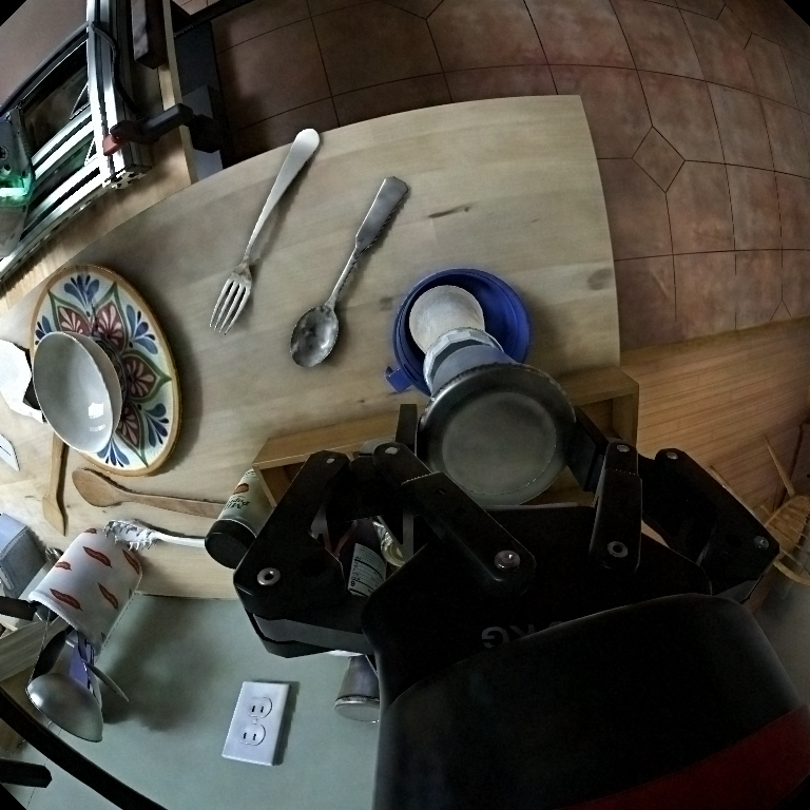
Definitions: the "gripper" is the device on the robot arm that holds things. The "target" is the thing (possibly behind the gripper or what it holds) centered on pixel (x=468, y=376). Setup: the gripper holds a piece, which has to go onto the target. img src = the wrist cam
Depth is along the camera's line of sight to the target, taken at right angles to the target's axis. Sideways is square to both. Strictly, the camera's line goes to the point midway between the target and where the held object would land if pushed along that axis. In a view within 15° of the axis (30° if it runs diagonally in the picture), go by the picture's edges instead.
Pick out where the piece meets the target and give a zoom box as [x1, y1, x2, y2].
[380, 320, 570, 510]
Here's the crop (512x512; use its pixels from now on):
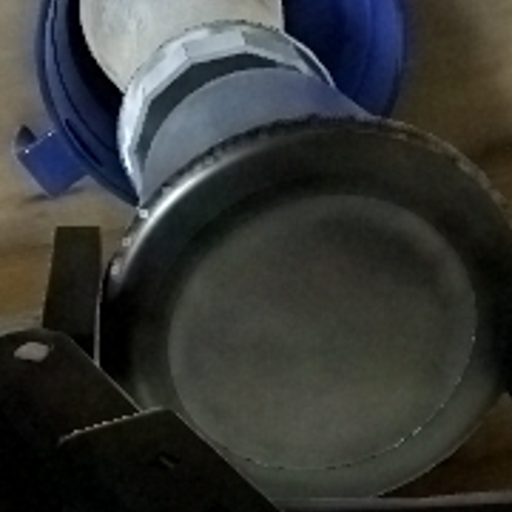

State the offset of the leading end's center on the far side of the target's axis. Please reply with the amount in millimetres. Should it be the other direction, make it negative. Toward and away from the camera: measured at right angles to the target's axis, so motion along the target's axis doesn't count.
7.2

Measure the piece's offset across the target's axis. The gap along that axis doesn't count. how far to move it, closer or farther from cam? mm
closer, 7.2 mm

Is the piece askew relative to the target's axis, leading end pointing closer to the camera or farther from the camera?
Farther

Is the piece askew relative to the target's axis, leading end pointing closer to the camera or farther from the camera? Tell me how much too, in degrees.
2 deg farther

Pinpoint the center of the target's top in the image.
(239, 153)

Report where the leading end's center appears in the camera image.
(263, 186)

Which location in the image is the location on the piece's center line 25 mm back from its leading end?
(284, 235)

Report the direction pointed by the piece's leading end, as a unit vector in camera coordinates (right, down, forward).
[0.03, -0.39, 0.92]

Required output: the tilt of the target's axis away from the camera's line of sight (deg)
22

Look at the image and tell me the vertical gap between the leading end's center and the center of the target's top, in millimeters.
2.9

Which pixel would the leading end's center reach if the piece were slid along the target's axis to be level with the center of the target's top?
(261, 180)

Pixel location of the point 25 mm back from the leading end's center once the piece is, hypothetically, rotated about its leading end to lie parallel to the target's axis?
(285, 239)

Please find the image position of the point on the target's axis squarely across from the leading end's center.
(241, 158)
